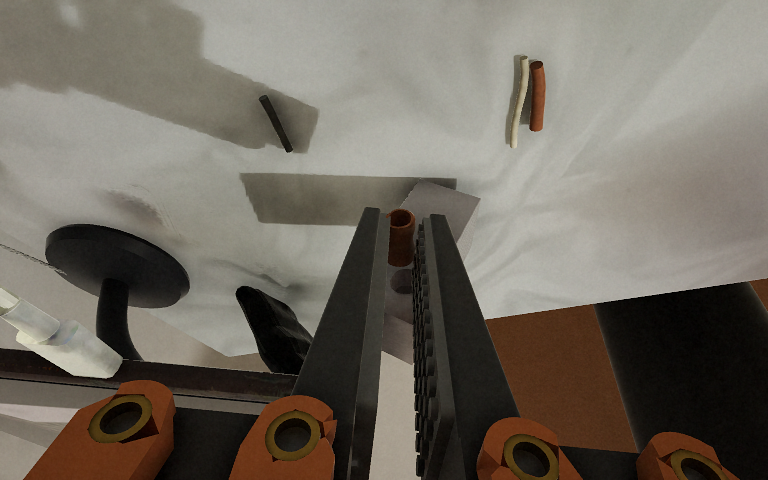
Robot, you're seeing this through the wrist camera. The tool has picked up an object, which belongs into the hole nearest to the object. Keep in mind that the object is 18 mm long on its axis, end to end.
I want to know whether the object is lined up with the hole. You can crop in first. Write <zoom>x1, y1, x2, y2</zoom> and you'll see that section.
<zoom>340, 190, 480, 330</zoom>
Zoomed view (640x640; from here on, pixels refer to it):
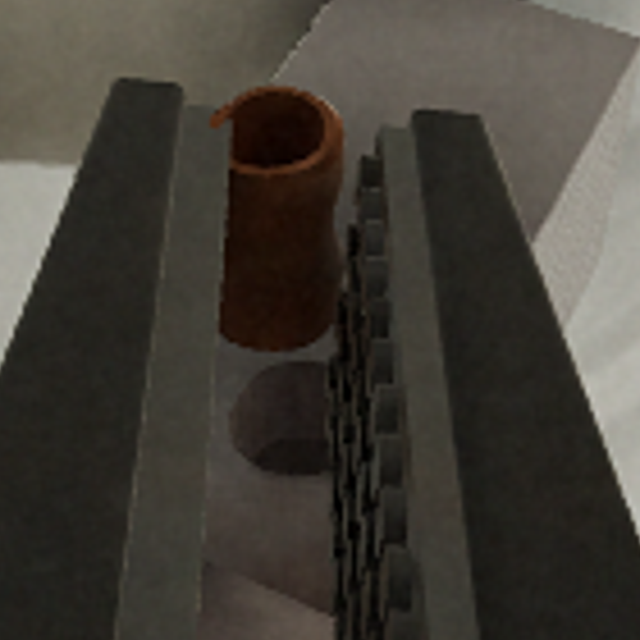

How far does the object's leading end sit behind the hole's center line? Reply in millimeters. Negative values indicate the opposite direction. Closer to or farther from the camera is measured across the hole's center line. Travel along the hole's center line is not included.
-1.8

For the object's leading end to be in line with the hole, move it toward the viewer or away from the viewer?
Away

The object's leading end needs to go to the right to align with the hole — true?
Yes

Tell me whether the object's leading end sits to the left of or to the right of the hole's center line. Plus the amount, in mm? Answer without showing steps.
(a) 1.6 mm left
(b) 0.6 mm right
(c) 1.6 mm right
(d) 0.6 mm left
a
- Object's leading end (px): (277, 311)
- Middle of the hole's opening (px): (302, 417)
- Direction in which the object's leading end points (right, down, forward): [0.04, 0.65, 0.76]
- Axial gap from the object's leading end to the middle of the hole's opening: 15.5 mm
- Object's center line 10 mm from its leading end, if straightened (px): (275, 214)
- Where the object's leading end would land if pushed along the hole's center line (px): (280, 438)
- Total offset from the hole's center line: 2.5 mm
